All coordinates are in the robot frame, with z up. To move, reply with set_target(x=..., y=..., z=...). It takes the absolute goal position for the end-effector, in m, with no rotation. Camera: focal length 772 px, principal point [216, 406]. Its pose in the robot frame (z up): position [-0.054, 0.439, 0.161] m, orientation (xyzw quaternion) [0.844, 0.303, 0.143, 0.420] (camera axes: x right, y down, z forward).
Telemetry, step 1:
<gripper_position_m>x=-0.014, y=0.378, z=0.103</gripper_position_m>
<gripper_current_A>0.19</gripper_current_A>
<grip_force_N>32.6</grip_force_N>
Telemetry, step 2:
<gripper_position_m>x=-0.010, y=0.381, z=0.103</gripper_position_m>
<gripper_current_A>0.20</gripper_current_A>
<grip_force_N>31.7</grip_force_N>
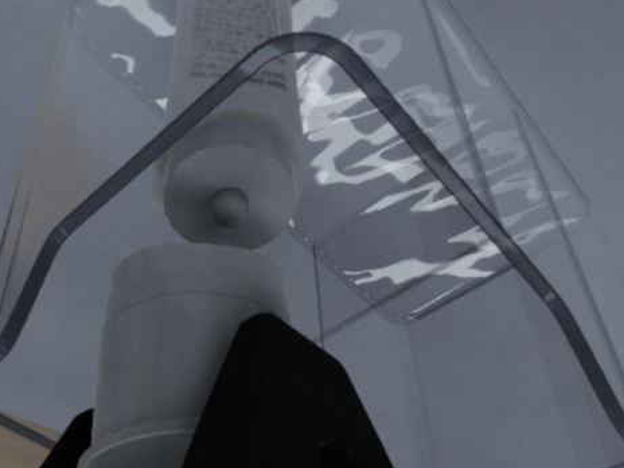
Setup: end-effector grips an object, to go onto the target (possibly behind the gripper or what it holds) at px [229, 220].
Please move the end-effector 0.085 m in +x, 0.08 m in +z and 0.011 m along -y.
set_target(x=0.075, y=0.370, z=0.183)
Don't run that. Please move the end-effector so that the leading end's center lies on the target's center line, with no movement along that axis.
set_target(x=-0.007, y=0.384, z=0.103)
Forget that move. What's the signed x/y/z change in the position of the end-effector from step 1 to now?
x=0.004, y=0.003, z=0.000
